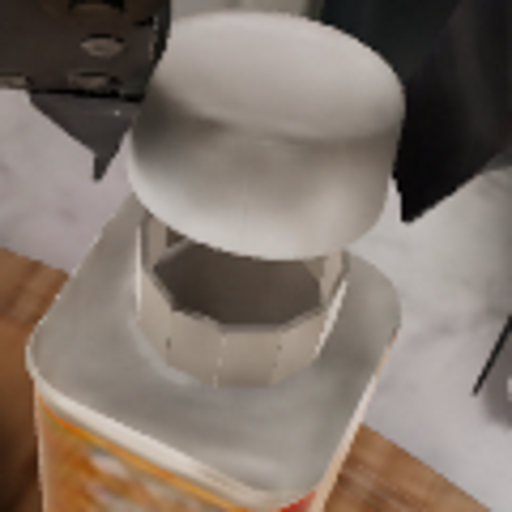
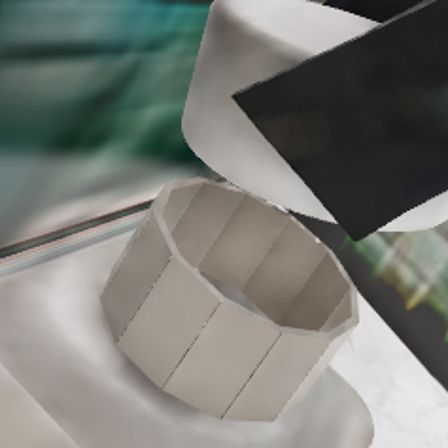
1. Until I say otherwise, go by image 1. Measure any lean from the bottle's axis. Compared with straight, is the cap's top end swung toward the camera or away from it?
The top end is swung away from the camera.
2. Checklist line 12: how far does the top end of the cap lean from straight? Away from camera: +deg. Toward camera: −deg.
15°
